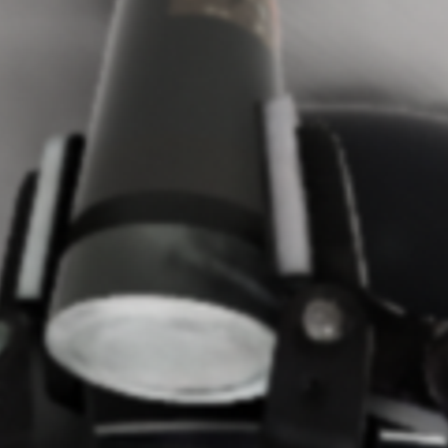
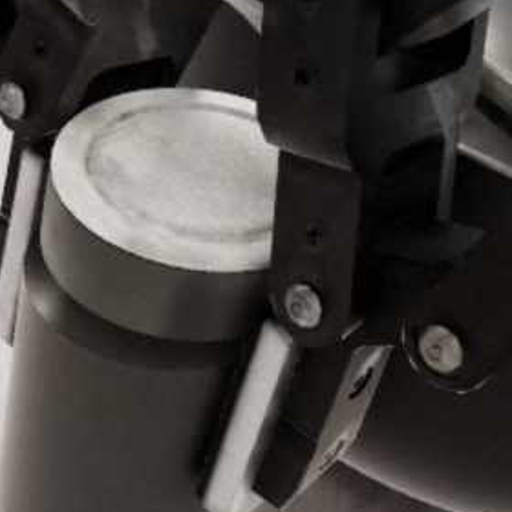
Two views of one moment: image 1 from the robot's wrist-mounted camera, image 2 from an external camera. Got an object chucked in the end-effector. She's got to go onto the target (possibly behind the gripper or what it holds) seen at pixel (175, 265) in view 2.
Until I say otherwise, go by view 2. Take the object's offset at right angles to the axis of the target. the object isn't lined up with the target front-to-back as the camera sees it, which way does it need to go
forward, toward the camera
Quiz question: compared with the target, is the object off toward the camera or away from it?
Away from it
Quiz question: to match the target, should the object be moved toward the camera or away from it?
Toward it
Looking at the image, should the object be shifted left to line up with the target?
Yes
